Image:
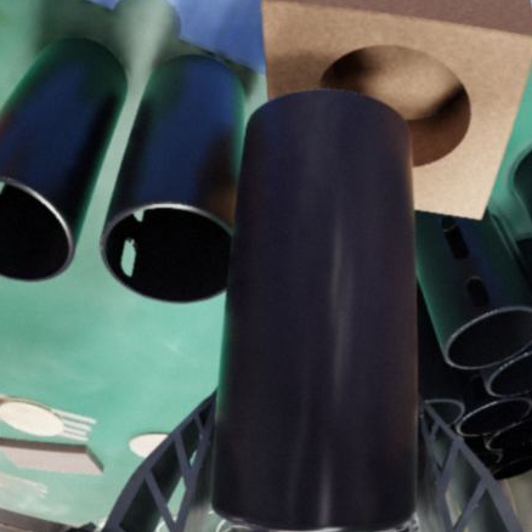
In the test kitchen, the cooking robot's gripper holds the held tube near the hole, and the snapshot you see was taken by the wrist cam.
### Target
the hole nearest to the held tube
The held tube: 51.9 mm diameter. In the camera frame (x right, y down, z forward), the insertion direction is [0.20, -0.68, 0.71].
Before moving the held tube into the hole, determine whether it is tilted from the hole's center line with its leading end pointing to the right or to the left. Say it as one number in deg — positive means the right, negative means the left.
-12
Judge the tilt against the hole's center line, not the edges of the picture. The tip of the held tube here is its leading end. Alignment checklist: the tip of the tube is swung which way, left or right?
left
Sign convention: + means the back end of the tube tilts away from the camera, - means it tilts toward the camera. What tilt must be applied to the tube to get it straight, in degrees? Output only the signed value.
-15
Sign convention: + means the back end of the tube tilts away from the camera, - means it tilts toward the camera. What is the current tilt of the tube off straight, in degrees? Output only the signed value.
+15
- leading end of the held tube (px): (328, 136)
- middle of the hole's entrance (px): (392, 112)
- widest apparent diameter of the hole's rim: 157 px
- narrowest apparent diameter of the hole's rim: 121 px
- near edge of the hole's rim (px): (411, 48)
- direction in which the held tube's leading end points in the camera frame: [0.03, -0.87, 0.49]
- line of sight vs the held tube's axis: 59°
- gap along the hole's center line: 16.4 mm
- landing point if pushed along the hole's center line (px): (338, 103)
